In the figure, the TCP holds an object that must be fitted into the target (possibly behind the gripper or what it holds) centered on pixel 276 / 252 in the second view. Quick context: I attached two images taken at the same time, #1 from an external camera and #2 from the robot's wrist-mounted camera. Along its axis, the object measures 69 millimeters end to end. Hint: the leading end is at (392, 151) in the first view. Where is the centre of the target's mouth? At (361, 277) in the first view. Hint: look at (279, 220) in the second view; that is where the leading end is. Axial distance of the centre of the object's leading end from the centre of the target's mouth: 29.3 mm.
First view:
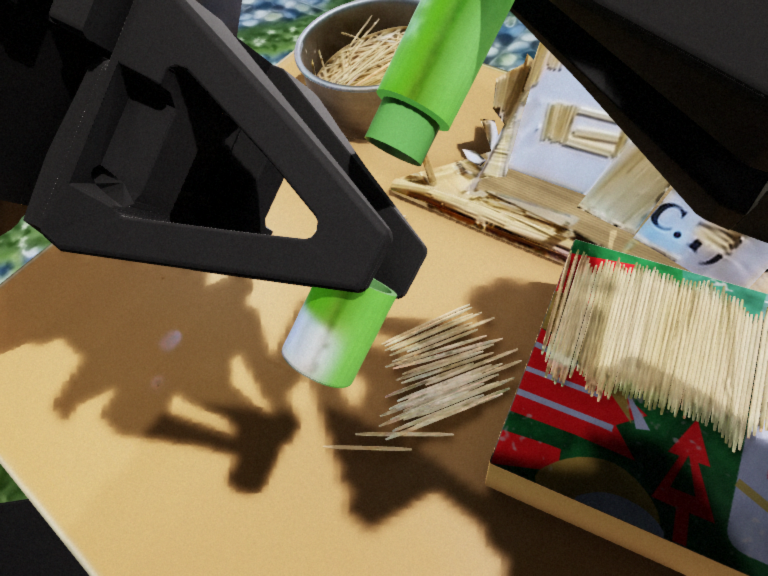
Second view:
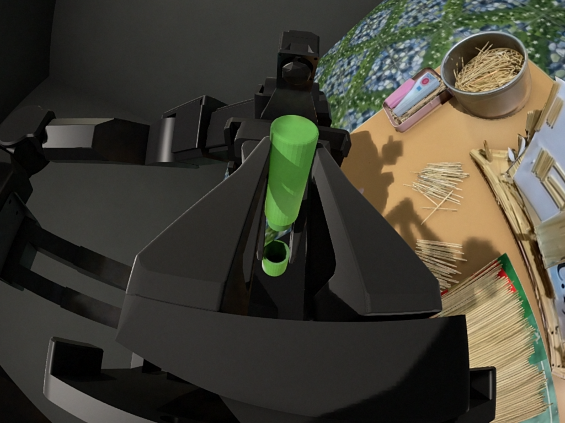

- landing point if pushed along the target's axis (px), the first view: (337, 264)
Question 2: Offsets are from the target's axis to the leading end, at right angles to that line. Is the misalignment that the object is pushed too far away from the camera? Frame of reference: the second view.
Yes
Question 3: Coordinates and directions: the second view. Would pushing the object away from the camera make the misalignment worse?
Yes
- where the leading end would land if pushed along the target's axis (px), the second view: (276, 242)
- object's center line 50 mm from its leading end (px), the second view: (289, 160)
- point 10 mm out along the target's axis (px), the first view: (380, 239)
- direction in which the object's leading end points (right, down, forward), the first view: [-0.45, 0.89, 0.12]
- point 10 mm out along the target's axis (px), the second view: (277, 245)
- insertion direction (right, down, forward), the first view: [-0.45, 0.89, 0.13]
